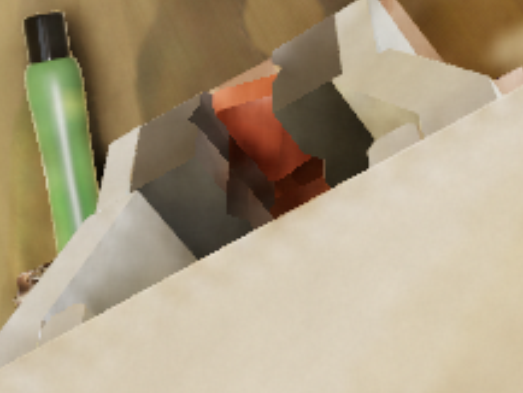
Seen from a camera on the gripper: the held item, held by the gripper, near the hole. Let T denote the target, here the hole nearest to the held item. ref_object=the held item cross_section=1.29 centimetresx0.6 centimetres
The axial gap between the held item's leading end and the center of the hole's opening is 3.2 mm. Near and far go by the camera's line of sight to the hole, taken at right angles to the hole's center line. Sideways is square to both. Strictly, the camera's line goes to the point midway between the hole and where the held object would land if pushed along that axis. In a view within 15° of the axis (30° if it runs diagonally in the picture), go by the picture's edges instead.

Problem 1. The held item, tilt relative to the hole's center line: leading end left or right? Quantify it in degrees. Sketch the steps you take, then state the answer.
Leading end at [306, 152]
10 mm back along its center line: [261, 102]
If it were straight, that would be at [262, 101]
The difference has a component of 1.6 px left
At about 7.69 px/mm, that's 1.6 / 7.69 = 0.2 mm
Its rear end leans asin(0.2 / 10) = 1° that way, so its leading end points right
Answer: 1° right
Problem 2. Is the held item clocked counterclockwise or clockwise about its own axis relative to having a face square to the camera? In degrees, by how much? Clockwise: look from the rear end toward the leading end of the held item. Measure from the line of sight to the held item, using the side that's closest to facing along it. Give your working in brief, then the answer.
Across its leading end, its midline runs from [269, 177] to [343, 126]
Square to the camera, that would run from [272, 184] to [340, 120]
So it's rolled about 16° clockwise
Answer: 16° clockwise
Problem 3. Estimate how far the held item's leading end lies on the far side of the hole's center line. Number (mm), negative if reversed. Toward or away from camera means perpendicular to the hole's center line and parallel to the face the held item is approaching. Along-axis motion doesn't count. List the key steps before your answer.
Leading end at [306, 152], hole at [307, 163]
Gap along the axis ≈ 3.2 mm
Pushed straight in, it lands at [320, 168]
Its miss has a component of 12.1 px toward the camera
Scale that way ≈ 3.71 px/mm
Offset = 12.1 / 3.71 = 3.3 mm
Answer: -3.3
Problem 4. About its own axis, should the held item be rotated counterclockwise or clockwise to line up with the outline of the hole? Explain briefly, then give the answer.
Across its leading end, its midline runs from [269, 177] to [343, 126]
Matched to the hole, that would run from [269, 170] to [344, 133]
So it's rolled about 15° counterclockwise
Answer: clockwise
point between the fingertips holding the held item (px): [272, 100]
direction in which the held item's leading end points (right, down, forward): [0.60, 0.72, 0.35]
